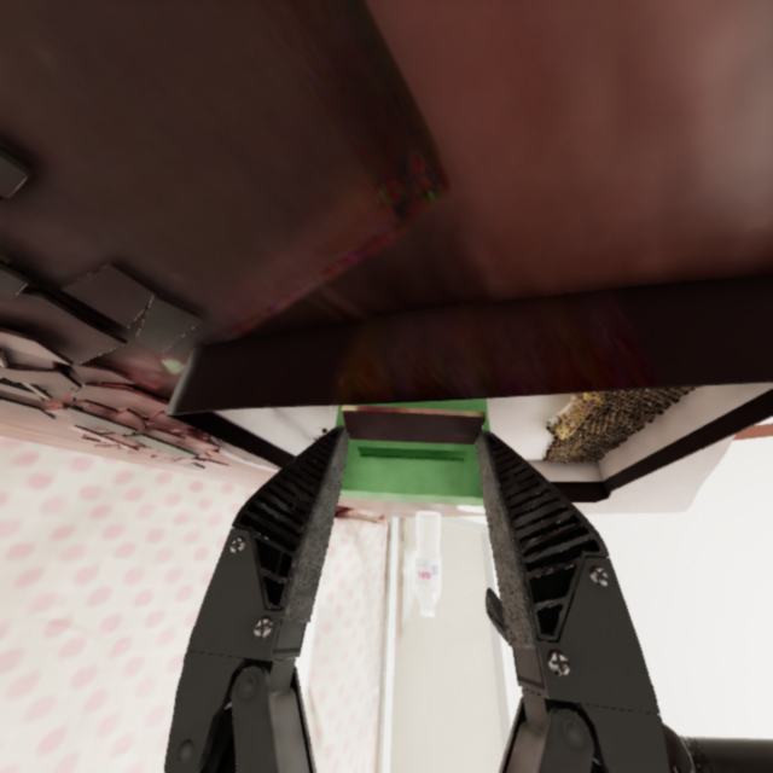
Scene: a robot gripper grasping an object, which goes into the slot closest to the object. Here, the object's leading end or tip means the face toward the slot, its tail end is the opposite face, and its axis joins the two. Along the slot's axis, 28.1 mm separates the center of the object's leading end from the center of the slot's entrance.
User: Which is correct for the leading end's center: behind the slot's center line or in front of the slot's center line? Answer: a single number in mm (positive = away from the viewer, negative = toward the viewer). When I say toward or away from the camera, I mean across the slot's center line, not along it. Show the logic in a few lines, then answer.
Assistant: Leading end at [410, 440], slot at [410, 453]
Gap along the axis ≈ 28.1 mm
Pushed straight in, it lands at [410, 457]
Its miss has a component of 4.0 px toward the viewer
Scale that way ≈ 1.77 px/mm
Offset = 4.0 / 1.77 = 2.3 mm
So: -2.3
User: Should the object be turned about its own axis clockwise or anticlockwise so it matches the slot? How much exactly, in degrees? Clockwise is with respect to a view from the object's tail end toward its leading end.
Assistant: anticlockwise, 1°
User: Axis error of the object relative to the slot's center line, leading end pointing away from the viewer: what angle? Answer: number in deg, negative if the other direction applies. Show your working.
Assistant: If it were straight, the object would be seen about 20° from end-on
It's seen about 30° from end-on
Its tail end leans 30 - 20 = 10° away from the viewer, so its leading end points toward the viewer
So: -10
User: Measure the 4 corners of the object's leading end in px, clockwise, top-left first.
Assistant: [350, 435], [472, 441], [473, 446], [349, 439]
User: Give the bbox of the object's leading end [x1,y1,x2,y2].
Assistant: [349, 435, 473, 446]
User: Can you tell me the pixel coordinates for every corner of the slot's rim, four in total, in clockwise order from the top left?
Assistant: [356, 446], [467, 451], [468, 461], [355, 456]
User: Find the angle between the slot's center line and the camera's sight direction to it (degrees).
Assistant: 17°
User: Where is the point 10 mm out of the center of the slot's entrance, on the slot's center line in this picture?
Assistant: [410, 448]
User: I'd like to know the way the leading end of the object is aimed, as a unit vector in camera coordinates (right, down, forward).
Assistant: [0.05, 0.65, 0.76]
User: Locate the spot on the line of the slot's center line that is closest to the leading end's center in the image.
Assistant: [410, 435]
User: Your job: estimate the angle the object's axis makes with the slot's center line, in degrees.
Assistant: 10°
